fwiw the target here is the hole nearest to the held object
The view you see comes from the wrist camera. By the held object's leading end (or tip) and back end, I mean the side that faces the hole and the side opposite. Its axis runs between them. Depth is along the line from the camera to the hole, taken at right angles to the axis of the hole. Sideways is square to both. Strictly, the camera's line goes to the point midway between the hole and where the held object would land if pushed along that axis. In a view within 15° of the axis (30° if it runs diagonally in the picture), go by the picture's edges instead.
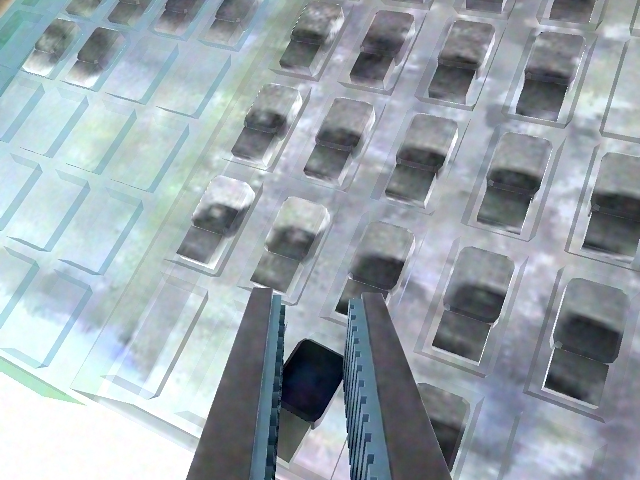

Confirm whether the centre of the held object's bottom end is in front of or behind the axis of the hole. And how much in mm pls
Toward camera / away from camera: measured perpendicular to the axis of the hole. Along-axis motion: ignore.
3.3 mm behind

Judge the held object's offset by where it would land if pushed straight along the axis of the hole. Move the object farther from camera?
No

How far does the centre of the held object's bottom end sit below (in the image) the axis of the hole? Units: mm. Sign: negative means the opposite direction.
2.4

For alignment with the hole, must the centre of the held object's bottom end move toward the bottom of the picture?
no

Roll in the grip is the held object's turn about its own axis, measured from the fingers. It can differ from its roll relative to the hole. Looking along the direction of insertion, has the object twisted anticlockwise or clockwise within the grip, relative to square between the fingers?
clockwise

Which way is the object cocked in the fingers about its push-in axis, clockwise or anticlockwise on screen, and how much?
clockwise, 29°

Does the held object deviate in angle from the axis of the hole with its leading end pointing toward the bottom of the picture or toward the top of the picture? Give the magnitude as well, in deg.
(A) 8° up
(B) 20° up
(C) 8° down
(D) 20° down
D

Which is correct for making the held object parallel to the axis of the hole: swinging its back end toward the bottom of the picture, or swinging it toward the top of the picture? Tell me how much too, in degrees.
20° down

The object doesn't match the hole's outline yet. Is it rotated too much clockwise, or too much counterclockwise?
It's rotated too much clockwise.

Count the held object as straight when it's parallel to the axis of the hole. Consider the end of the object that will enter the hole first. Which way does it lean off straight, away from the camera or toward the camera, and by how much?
Away from the camera, 8°

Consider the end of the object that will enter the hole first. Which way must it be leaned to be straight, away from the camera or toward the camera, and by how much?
Toward the camera, 8°
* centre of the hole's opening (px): (319, 405)
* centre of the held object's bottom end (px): (298, 404)
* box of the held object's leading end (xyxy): [249, 349, 346, 469]
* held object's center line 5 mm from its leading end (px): (298, 396)
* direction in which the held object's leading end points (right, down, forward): [-0.05, 0.63, 0.78]
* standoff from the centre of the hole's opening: 5.3 mm
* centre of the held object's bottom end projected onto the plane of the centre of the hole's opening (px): (303, 407)
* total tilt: 21°
